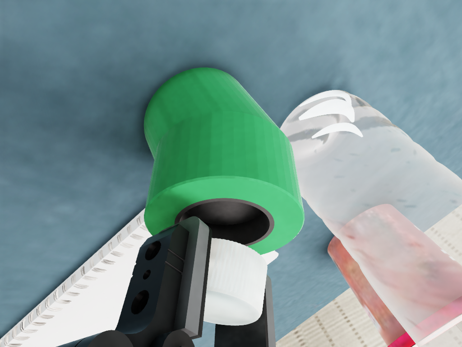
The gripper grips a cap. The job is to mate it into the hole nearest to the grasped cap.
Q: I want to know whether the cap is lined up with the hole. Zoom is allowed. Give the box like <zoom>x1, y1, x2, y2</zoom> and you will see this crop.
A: <zoom>160, 160, 320, 320</zoom>
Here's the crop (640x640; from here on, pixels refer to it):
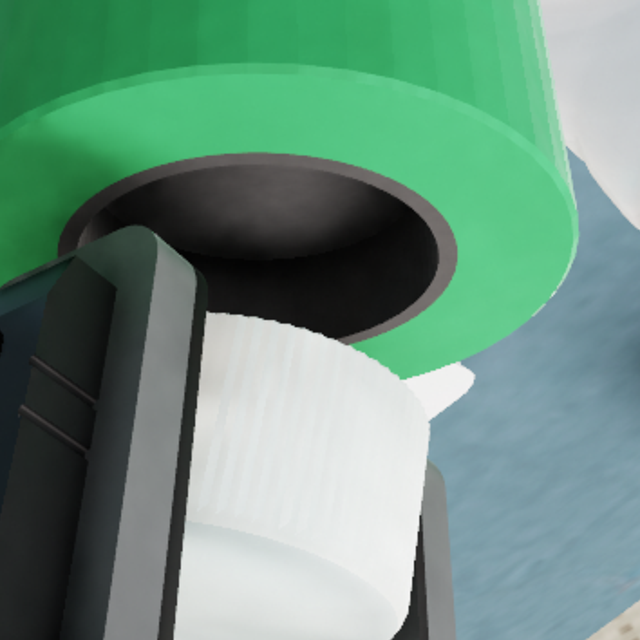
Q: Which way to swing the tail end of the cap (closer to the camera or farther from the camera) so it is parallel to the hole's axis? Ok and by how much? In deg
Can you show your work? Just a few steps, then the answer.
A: Leading end at (252, 403)
10 mm back along its center line: (231, 508)
If it were straight, that would be at (251, 511)
The difference has a component of 1.3 px closer to the camera
At about 4.09 px/mm, that's 1.3 / 4.09 = 0.3 mm
Its tail end leans asin(0.3 / 10) = 2° that way, so its leading end points farther from the camera
=> 2° farther
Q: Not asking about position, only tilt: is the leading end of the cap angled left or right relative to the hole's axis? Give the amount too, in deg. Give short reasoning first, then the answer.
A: Leading end at (252, 403)
10 mm back along its center line: (231, 508)
If it were straight, that would be at (251, 511)
The difference has a component of 20.1 px left
At about 11.44 px/mm, that's 20.1 / 11.44 = 1.8 mm
Its tail end leans asin(1.8 / 10) = 10° that way, so its leading end points right
=> 10° right
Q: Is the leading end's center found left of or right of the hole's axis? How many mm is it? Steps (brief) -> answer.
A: Leading end at (252, 403), hole at (258, 266)
Gap along the axis ≈ 12.5 mm
Pushed straight in, it lands at (253, 283)
Its miss has a component of 4.7 px left
Scale that way ≈ 10.26 px/mm
Offset = 4.7 / 10.26 = 0.5 mm
=> 0.5 mm left
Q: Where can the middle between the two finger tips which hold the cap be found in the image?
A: (219, 438)
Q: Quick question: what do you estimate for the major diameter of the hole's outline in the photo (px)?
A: 363
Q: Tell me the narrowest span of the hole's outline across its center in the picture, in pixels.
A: 183
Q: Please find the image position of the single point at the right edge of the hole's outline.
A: (437, 267)
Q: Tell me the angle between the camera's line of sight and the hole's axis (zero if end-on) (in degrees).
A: 60
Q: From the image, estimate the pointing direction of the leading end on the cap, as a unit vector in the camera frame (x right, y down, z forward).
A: [0.17, -0.74, 0.65]
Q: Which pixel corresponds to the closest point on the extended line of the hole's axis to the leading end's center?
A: (257, 387)
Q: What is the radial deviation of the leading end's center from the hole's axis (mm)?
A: 3.5
